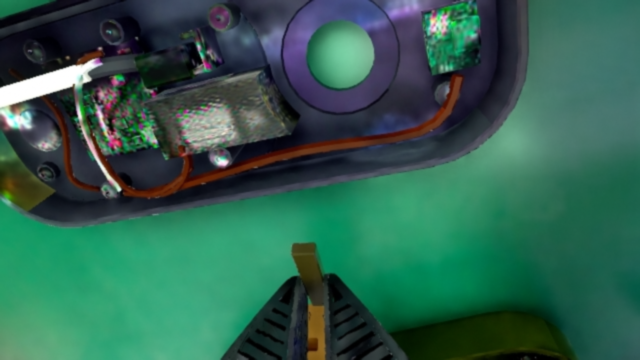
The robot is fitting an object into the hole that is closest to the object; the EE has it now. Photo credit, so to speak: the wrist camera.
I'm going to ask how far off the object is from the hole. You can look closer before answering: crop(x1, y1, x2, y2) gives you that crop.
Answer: crop(260, 230, 390, 360)
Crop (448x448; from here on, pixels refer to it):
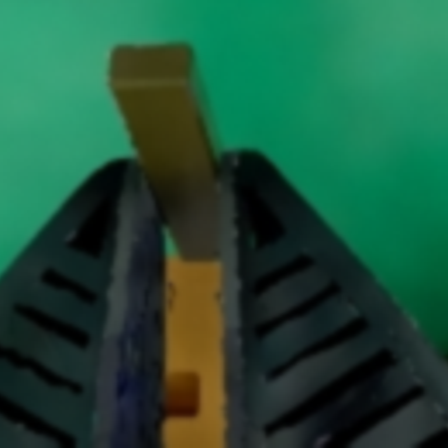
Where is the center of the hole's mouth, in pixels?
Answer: [165, 394]
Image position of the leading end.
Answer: [214, 243]
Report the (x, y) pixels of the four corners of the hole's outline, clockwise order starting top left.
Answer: [132, 371], [200, 371], [199, 417], [129, 417]
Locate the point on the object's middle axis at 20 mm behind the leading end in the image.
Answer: [173, 131]
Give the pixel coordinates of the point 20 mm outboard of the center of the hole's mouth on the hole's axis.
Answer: [131, 345]
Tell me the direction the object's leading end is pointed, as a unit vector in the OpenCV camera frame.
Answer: [0.16, 0.65, 0.74]
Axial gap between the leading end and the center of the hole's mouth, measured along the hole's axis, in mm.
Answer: Hard to tell from nearly end-on: roughly 20 to 35 mm. A side view would settle it.
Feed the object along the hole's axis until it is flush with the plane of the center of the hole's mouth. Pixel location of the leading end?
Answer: [241, 313]
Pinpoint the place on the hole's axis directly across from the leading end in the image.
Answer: [124, 336]
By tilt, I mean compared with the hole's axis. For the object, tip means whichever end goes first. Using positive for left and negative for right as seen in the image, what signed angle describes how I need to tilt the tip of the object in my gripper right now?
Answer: 2°
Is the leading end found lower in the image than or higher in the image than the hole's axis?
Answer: Higher
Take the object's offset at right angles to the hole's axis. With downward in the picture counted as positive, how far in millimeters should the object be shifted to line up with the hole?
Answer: +7.5 mm
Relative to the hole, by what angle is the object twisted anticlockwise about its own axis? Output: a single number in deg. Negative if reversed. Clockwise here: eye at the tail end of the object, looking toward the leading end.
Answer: 0
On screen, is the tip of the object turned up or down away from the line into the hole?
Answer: down
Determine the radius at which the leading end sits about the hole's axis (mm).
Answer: 10.6
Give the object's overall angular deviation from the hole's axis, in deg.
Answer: 8
